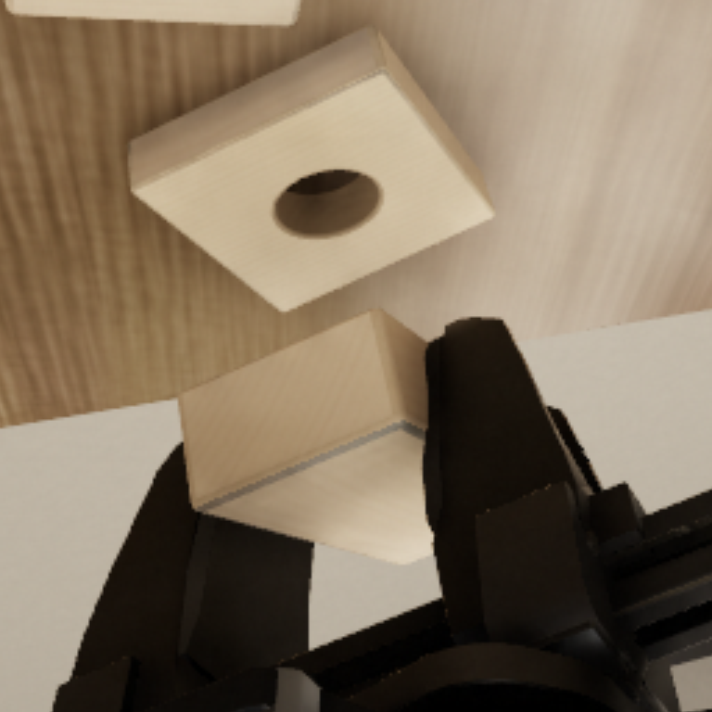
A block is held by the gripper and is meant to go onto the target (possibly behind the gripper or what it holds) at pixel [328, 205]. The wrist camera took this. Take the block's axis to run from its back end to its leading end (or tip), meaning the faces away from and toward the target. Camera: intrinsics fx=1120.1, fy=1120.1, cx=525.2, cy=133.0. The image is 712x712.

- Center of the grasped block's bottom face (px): [377, 402]
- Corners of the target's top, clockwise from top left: [124, 191], [386, 65], [499, 216], [282, 316]
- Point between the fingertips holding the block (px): [364, 415]
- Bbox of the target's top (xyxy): [124, 65, 499, 316]
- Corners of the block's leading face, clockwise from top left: [170, 389], [375, 295], [531, 413], [377, 480]
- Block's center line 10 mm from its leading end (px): [393, 467]
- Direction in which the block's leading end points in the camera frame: [-0.30, -0.79, 0.54]
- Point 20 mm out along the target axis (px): [350, 307]
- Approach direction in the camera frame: [-0.28, -0.74, 0.62]
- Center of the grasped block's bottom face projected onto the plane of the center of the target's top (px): [337, 222]
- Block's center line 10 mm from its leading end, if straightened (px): [391, 465]
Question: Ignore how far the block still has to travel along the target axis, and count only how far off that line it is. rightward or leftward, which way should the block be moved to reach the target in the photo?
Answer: leftward
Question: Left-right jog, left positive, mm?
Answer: 1 mm
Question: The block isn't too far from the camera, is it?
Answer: Yes, it is.
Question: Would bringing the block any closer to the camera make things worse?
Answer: No
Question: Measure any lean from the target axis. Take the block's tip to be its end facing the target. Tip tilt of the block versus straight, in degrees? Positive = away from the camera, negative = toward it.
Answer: -5°
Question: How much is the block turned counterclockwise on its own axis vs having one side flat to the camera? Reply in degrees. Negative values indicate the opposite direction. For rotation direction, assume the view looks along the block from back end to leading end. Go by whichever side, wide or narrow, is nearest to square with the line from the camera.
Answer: +21
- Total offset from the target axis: 5 mm
